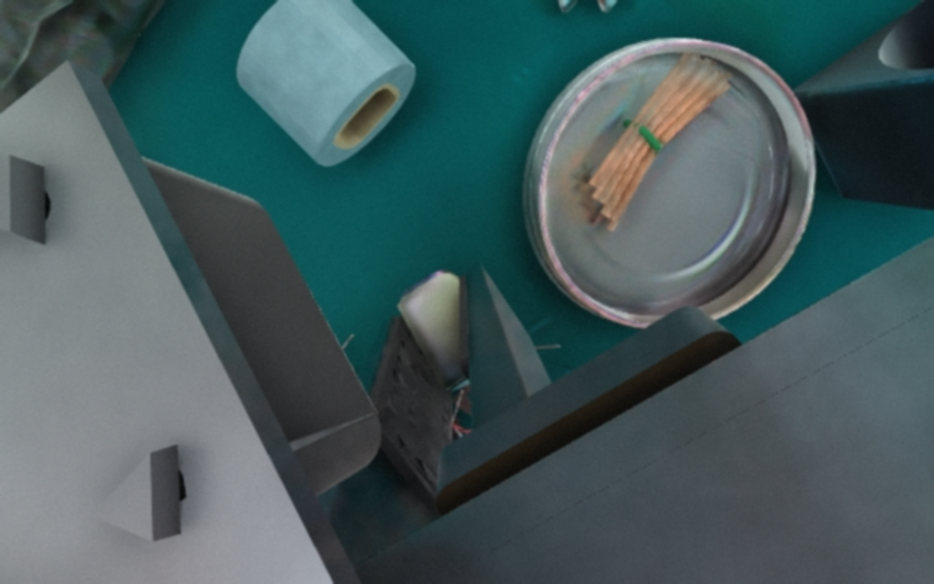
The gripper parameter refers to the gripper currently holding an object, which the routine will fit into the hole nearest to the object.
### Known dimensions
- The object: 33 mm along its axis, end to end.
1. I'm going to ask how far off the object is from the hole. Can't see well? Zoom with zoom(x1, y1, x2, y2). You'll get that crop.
zoom(180, 10, 570, 400)
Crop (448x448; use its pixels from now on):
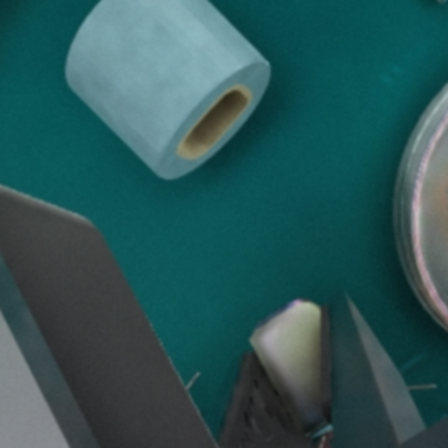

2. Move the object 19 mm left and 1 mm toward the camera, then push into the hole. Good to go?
Not yet. That move goes the wrong way. Swing the object's rear end 13.7° right and 15.1° away from the camera, pivoting on its leading end. Move the object 19 mm right and 1 mm toward the camera. Then slide it straight in.

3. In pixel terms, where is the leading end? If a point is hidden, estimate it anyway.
[281, 315]

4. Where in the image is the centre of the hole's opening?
[216, 123]

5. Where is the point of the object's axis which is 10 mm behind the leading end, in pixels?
[304, 355]

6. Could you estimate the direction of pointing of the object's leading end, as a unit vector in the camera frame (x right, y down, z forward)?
[-0.50, -0.84, 0.22]

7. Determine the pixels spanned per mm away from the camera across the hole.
1.5

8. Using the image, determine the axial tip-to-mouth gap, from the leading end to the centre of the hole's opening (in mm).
38 mm

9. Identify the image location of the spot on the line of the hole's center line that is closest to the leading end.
[344, 252]

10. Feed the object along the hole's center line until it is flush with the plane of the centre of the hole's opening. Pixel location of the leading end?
[154, 188]
